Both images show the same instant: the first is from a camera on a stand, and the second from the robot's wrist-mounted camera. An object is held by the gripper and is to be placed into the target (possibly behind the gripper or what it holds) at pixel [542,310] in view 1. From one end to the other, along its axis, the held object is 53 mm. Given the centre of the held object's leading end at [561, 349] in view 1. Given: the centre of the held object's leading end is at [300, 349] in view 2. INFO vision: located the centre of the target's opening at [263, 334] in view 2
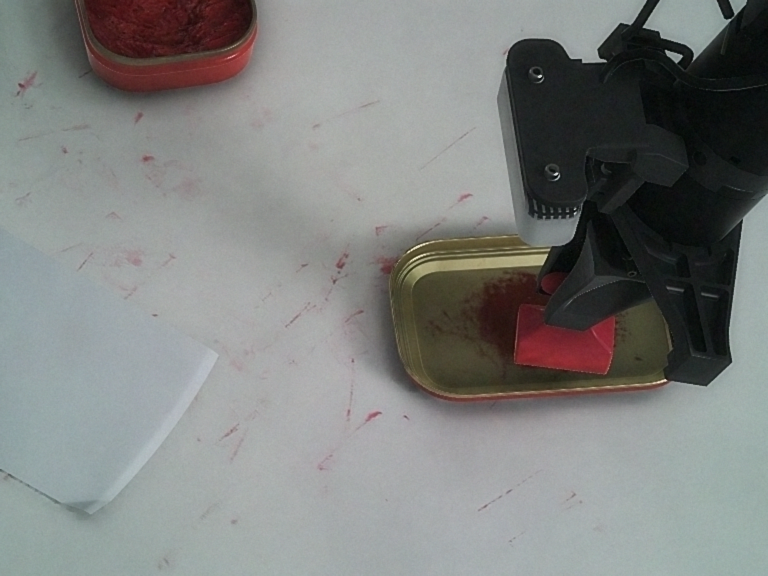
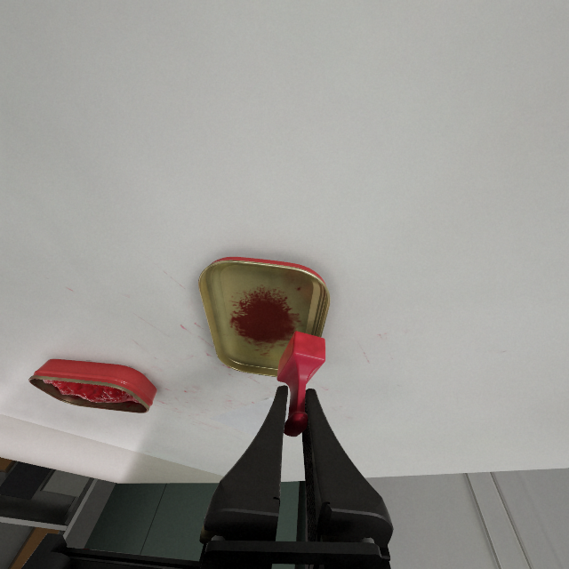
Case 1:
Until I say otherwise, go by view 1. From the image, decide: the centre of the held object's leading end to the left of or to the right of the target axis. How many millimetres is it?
11.9 mm right
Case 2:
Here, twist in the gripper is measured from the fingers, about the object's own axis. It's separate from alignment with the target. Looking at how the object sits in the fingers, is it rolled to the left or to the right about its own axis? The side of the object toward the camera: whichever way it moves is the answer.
Left
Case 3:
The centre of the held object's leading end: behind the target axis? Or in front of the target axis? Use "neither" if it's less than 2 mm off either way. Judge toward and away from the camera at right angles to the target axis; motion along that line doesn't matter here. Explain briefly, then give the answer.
View 1: leading end at [561, 349], target at [542, 310]
View 2: leading end at [300, 349], target at [263, 334]
Let g be the gap along the axis, d the offset away from view 1's camera, and s the offset to the right in view 1
s ≈ 11.9 mm
In view 1 it looks -15.1 mm out along the axis: 0.58 g + 0.81 d - 0.01 s = -15.1
In view 2 it looks 5.3 mm out along the axis: 0.83 g - 0.11 d - 0.55 s = 5.3
Solving: g = 10.8 mm, d = -26.2 mm
So: In front
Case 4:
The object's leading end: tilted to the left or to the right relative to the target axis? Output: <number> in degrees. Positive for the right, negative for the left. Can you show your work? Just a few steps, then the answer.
Leading end at [561, 349]
10 mm back along its center line: [564, 336]
If it were straight, that would be at [564, 336]
The difference has a component of 0.1 px to the left
At about 2.31 px/mm, that's 0.1 / 2.31 = 0.0 mm
Its tail end leans asin(0.0 / 10) = 0° that way
So: 0
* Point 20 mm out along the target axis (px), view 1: [548, 284]
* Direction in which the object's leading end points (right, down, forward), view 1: [-0.07, 0.57, 0.82]
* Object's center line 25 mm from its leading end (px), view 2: [298, 384]
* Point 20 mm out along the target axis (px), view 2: [258, 357]
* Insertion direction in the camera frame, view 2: [0.12, -0.67, 0.73]
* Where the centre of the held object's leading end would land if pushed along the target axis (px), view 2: [301, 337]
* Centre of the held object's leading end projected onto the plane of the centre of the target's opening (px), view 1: [558, 363]
